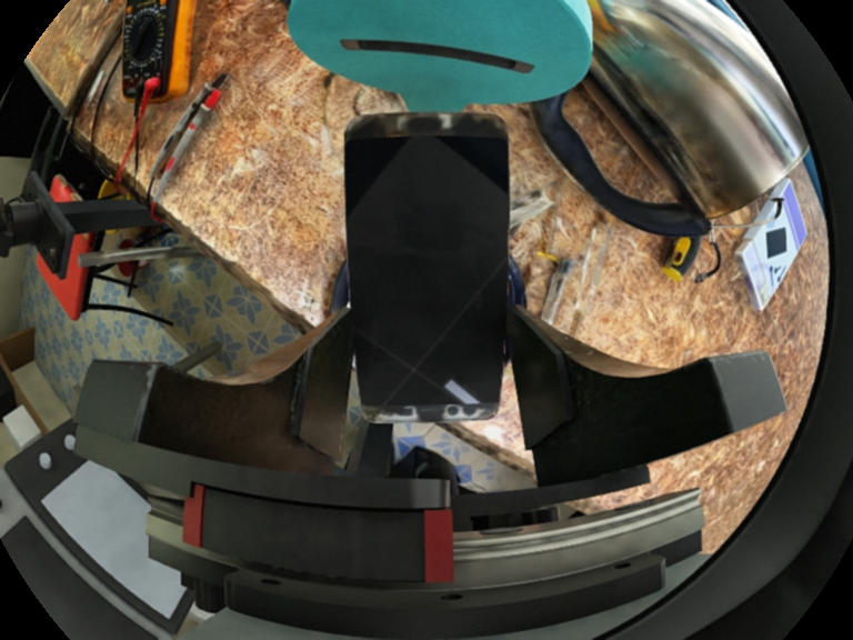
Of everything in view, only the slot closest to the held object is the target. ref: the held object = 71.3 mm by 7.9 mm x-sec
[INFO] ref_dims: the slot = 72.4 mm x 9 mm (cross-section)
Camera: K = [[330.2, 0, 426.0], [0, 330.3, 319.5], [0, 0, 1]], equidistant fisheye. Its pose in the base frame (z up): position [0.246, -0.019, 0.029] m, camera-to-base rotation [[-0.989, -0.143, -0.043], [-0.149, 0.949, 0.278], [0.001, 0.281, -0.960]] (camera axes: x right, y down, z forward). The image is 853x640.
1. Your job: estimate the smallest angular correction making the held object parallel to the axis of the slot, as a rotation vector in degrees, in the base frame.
[0, 0, -9]
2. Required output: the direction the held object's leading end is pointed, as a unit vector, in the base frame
[0.16, -0.99, 0.00]
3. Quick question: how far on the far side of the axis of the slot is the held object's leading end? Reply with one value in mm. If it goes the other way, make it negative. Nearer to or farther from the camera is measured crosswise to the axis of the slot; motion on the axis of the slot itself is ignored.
1.2
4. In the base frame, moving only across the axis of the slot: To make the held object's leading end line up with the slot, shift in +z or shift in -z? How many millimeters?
+z, 1.2 mm
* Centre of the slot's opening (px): (436, 50)
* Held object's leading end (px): (426, 113)
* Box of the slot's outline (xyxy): [357, 40, 516, 68]
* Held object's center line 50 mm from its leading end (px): (427, 223)
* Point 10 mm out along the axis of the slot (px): (433, 68)
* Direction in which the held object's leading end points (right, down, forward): [-0.02, -0.96, -0.28]
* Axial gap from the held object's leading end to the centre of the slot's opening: 33.1 mm
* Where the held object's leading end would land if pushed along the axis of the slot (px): (437, 52)
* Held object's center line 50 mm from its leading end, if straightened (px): (408, 221)
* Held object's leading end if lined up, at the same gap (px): (425, 112)
